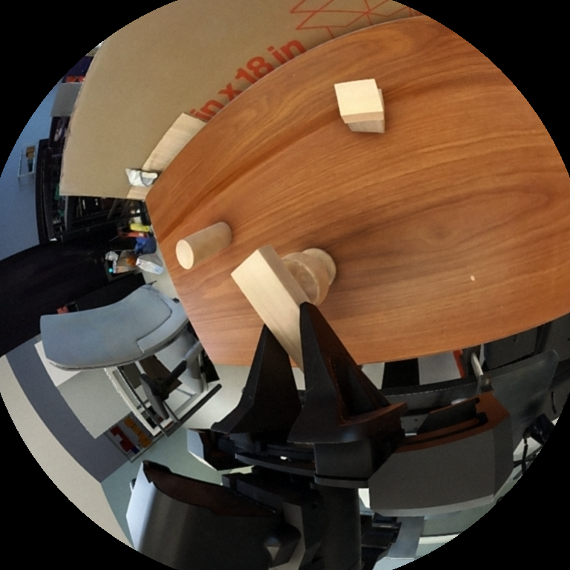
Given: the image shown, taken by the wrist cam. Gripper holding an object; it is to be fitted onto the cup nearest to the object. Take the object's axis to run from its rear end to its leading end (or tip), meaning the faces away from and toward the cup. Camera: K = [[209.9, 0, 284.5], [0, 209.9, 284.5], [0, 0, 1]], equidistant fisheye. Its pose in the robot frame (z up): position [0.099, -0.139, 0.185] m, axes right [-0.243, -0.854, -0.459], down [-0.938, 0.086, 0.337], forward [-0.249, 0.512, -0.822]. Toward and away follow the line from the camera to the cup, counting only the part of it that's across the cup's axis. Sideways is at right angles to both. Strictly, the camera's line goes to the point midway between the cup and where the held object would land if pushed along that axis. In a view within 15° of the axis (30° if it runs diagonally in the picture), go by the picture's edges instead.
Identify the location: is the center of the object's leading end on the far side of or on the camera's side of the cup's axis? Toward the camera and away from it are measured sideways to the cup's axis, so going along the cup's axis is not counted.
camera's side

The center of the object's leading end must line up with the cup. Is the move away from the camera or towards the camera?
away

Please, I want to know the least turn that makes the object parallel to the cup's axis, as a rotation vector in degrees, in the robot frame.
[0, 1, 0]

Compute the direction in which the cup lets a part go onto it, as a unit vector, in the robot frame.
[0.00, 0.00, -1.00]

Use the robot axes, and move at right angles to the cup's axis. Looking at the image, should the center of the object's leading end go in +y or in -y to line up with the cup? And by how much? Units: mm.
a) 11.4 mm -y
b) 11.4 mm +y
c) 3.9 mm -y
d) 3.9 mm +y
b

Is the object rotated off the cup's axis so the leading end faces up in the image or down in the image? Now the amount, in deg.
up, 1°

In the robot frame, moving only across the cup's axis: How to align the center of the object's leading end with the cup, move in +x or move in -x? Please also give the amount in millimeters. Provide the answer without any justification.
+x, 9.7 mm

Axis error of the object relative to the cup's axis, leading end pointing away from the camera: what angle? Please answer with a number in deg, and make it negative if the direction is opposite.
-1

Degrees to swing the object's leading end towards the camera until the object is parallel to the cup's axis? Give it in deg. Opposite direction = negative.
-1

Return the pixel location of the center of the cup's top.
[289, 289]

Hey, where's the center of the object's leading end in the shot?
[296, 312]

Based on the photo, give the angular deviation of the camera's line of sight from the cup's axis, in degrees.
34°

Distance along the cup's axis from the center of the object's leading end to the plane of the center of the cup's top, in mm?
18.6 mm

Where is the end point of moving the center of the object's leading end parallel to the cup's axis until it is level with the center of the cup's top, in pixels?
[306, 301]

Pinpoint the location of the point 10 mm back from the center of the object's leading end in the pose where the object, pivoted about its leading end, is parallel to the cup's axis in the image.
[289, 319]
